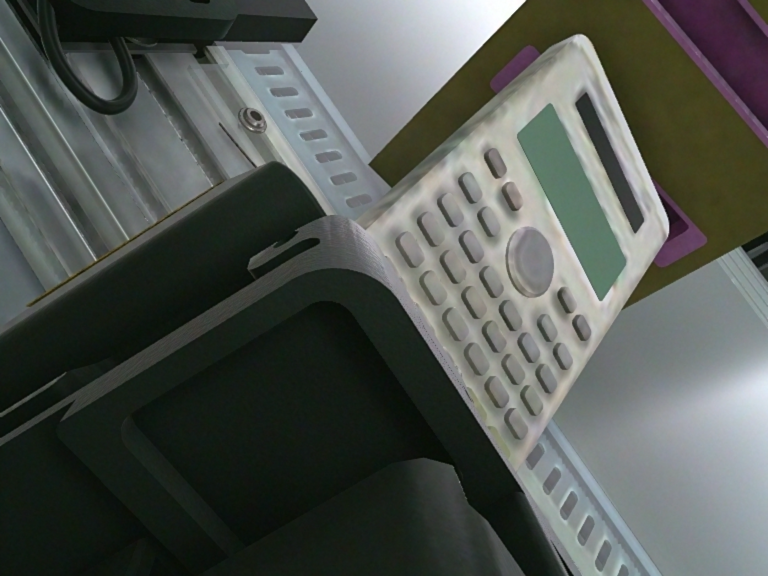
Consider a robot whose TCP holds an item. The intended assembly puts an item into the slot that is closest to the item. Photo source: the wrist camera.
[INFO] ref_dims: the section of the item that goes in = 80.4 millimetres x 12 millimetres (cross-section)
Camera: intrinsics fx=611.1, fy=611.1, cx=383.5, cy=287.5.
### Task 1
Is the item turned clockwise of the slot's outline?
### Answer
Yes.
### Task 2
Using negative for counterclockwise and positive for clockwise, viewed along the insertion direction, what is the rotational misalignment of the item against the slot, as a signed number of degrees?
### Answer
+16°
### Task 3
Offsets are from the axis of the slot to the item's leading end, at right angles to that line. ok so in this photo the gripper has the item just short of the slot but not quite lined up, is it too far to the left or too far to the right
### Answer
too far to the right
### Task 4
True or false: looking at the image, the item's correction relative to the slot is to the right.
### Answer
False
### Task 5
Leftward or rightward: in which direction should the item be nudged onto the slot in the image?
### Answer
Leftward
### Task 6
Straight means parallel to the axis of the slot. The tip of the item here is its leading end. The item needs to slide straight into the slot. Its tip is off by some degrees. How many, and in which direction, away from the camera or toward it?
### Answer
9 degrees, toward the camera.
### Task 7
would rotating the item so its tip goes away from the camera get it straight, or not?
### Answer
yes
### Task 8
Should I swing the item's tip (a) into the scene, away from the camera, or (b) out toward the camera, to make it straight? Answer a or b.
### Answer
a
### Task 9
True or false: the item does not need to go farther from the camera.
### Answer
False
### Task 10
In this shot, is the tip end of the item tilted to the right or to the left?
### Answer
It's tilted to the right.
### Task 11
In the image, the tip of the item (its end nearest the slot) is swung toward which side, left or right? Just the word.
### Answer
right
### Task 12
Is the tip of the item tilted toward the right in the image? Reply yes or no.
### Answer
yes
